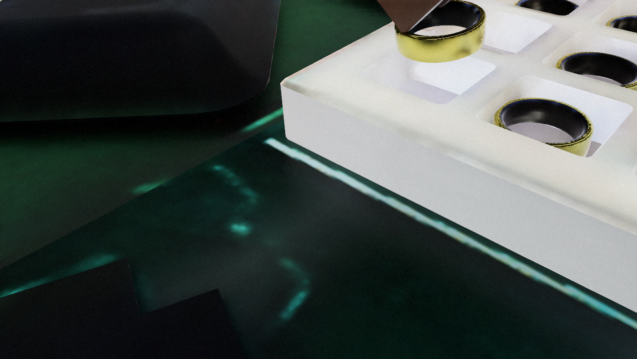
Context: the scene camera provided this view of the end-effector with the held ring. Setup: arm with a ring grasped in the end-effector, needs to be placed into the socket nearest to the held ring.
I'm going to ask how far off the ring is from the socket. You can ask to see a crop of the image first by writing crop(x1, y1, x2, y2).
crop(310, 0, 550, 240)
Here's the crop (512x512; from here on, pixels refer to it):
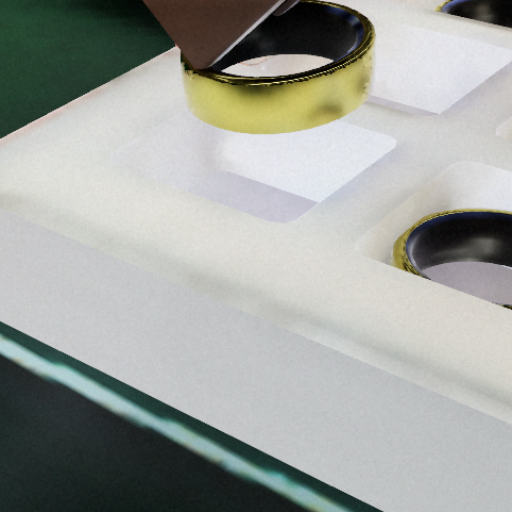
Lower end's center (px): [277, 91]
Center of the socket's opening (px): [251, 149]
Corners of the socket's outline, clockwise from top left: [102, 159], [224, 88], [400, 140], [285, 225]
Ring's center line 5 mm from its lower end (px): [276, 53]
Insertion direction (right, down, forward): [0.05, 0.79, 0.62]
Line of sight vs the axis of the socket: 63 degrees
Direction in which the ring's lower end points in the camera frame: [0.17, 0.76, 0.63]
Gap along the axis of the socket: 0.73 cm
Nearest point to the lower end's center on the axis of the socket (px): [256, 96]
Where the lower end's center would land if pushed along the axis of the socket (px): [272, 144]
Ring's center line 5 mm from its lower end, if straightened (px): [281, 52]
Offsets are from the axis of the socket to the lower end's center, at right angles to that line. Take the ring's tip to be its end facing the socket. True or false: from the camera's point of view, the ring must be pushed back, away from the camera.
False
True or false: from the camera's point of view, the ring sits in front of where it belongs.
False
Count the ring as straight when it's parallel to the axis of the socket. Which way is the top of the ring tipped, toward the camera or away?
toward
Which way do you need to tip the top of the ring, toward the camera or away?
away
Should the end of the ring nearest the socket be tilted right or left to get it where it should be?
left
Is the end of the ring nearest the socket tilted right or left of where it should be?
right
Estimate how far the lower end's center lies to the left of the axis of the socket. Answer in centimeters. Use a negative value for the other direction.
-0.26
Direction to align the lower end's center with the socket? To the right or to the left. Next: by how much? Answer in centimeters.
Left, 0.26 cm
